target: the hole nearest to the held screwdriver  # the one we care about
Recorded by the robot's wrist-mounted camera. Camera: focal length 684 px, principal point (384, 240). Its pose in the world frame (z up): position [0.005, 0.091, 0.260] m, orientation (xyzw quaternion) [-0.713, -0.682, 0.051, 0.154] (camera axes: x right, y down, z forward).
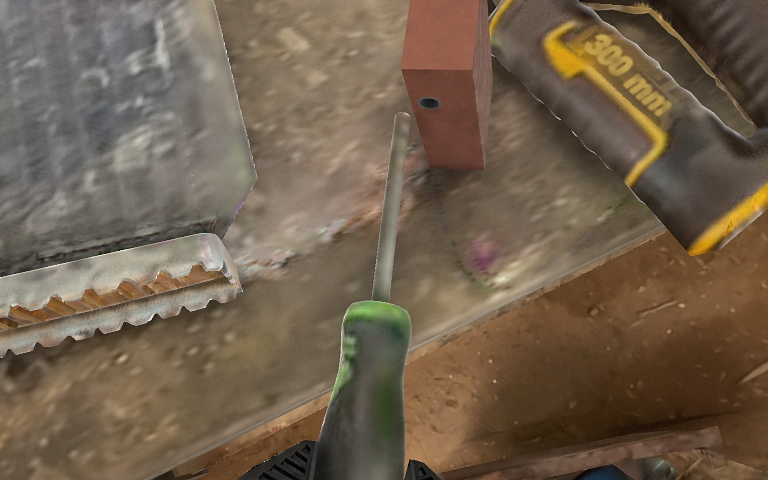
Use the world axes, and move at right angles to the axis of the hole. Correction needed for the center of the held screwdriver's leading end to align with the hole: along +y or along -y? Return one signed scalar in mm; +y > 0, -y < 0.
7.7
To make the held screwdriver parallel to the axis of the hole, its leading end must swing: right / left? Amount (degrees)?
1° left
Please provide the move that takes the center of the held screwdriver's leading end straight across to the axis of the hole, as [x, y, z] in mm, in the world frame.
[1.5, 7.7, 6.9]
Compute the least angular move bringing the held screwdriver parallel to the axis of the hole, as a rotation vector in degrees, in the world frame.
[0, 1, 1]
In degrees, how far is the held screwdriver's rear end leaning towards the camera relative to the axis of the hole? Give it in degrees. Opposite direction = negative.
1
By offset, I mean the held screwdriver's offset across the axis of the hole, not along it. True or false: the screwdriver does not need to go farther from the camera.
True
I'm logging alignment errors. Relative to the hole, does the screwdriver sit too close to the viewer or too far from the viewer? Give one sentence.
It sits too far from the viewer.
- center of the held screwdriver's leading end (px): (403, 115)
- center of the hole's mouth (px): (429, 103)
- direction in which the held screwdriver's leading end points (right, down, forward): [0.14, -0.94, 0.32]
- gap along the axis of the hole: 2.6 mm
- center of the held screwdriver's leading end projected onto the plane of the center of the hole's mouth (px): (404, 108)
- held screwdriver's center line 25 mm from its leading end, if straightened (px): (394, 180)
